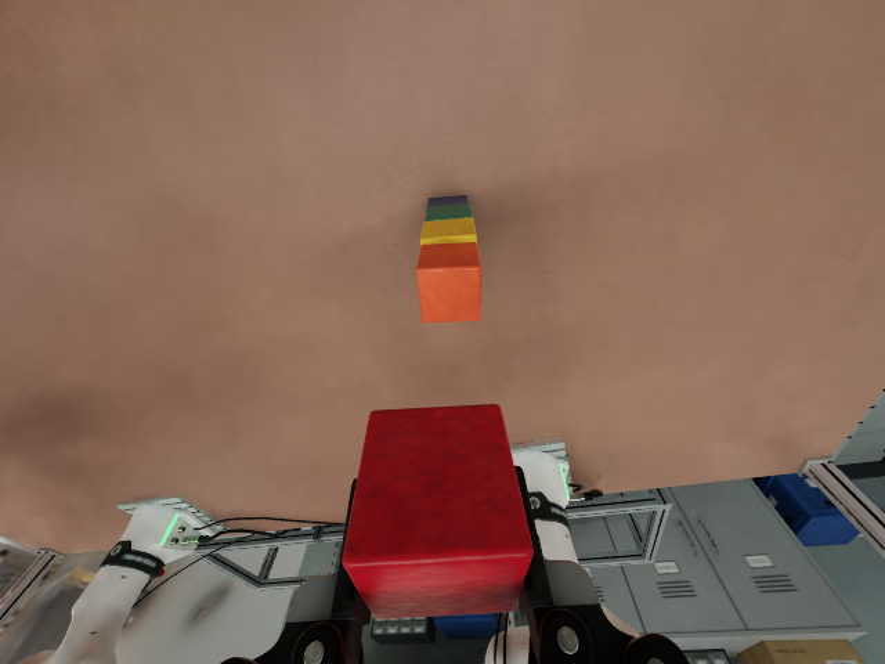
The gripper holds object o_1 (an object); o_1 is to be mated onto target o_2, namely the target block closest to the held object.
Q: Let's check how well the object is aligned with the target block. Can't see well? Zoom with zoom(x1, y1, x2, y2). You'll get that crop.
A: zoom(280, 100, 810, 630)
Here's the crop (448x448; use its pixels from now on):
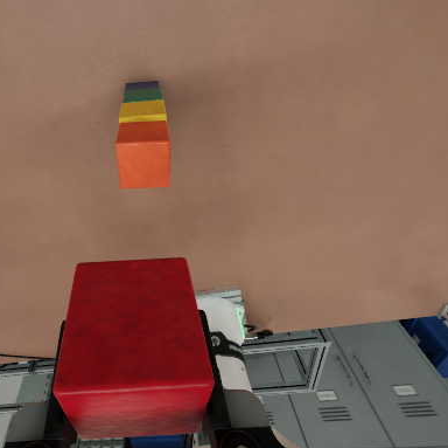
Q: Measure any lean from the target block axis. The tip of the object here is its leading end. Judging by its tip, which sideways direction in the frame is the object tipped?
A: Left
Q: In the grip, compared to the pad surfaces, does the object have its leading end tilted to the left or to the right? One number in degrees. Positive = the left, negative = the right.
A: 0
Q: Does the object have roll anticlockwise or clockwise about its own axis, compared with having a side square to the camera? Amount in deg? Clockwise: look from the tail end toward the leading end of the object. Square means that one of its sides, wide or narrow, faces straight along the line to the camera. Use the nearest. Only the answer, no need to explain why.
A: Anticlockwise, 2 degrees
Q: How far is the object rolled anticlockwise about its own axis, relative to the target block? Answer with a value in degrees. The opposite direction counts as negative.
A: -1
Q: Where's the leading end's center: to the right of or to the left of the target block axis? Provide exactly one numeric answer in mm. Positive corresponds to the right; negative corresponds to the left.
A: -5
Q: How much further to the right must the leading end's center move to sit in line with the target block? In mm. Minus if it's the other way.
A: 5
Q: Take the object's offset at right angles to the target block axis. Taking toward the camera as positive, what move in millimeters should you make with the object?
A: -16 mm
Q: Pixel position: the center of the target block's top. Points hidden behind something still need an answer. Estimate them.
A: [143, 166]
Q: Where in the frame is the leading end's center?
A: [133, 291]
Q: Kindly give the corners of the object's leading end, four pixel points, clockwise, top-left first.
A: [75, 260], [186, 254], [180, 315], [91, 320]
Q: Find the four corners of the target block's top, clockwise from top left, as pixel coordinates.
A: [115, 143], [170, 141], [169, 187], [120, 189]
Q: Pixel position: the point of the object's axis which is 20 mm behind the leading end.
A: [134, 331]
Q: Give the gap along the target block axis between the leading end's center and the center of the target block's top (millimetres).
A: 146 mm
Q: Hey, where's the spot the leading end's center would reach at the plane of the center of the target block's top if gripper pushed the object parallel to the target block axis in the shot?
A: [138, 151]
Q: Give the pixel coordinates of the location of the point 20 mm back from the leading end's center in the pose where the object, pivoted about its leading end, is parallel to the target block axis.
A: [132, 332]
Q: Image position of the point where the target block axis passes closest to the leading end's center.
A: [143, 309]
